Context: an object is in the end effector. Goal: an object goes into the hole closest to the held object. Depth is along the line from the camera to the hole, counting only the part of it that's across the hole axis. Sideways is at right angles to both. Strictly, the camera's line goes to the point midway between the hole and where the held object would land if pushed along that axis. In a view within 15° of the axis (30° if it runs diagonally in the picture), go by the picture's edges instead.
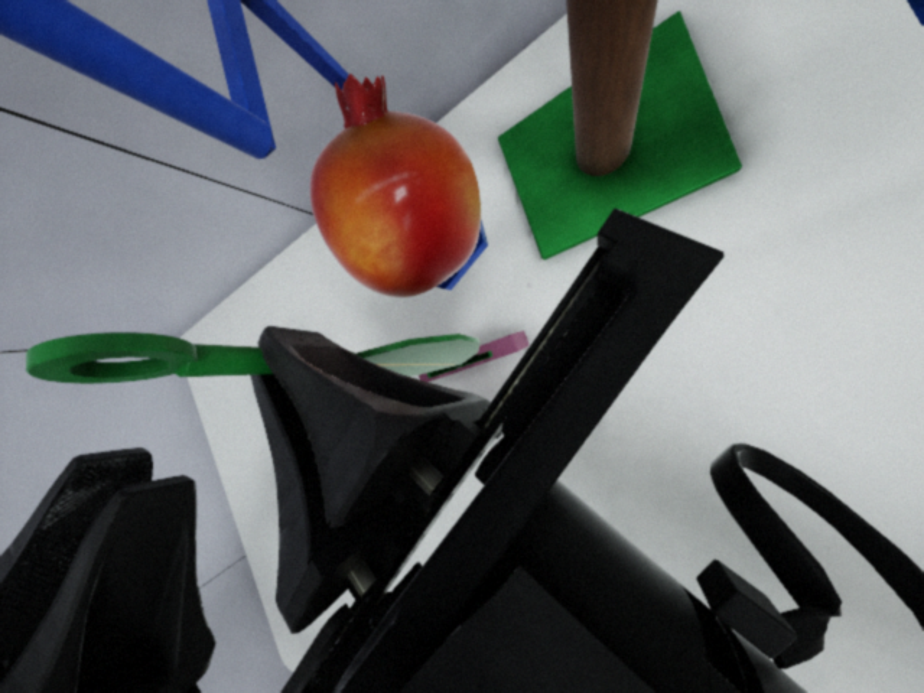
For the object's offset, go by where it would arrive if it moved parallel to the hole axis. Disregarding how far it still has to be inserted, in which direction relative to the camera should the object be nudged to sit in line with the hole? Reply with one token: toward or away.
away

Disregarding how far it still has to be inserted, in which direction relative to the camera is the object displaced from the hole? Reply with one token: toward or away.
toward

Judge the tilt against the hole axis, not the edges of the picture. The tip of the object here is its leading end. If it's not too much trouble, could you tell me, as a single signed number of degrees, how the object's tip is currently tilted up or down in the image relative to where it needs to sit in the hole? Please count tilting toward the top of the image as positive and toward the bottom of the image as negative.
-9°
